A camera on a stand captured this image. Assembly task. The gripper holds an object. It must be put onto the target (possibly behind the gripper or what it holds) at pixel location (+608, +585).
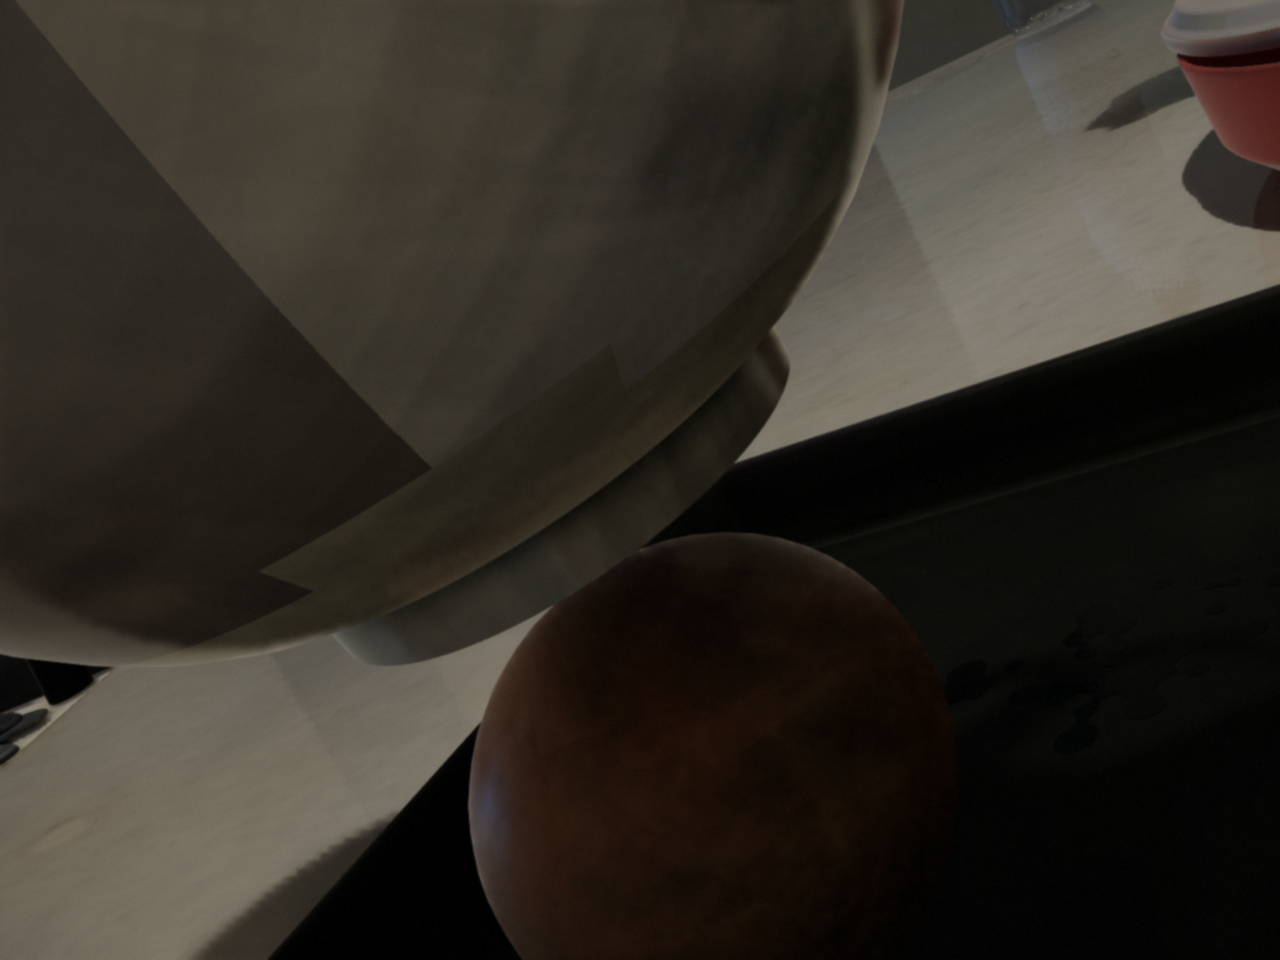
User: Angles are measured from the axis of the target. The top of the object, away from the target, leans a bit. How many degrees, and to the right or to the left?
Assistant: 7° to the left
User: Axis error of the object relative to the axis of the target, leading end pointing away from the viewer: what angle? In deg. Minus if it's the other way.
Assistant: 6
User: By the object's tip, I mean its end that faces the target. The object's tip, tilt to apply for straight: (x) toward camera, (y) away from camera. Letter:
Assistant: x
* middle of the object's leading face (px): (560, 487)
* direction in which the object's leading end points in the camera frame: [0.53, 0.78, 0.33]
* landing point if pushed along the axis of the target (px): (612, 585)
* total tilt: 9°
